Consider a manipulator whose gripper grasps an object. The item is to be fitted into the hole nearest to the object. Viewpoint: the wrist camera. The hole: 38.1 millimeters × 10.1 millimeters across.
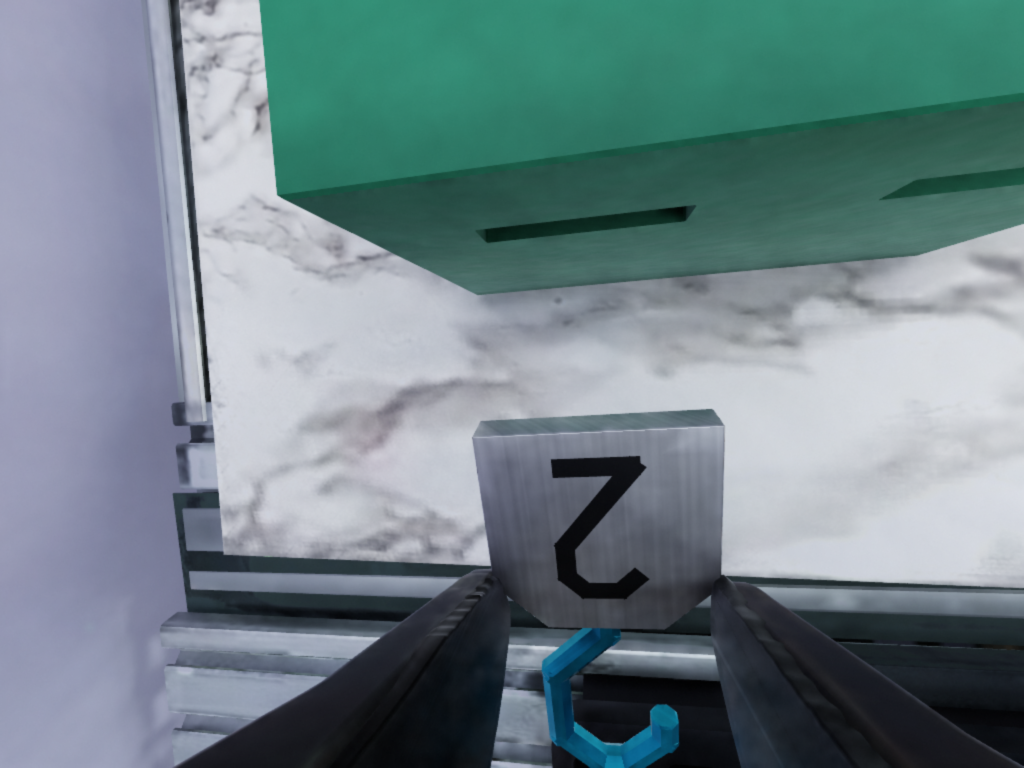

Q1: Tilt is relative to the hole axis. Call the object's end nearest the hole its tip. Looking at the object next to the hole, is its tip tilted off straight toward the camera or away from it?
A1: Its tip is tilted off toward the camera.
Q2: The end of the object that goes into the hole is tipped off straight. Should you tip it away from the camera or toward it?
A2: away
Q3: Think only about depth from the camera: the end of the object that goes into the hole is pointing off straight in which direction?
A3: Toward the camera
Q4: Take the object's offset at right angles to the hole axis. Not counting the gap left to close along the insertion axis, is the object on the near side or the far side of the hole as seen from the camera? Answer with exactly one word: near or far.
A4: near
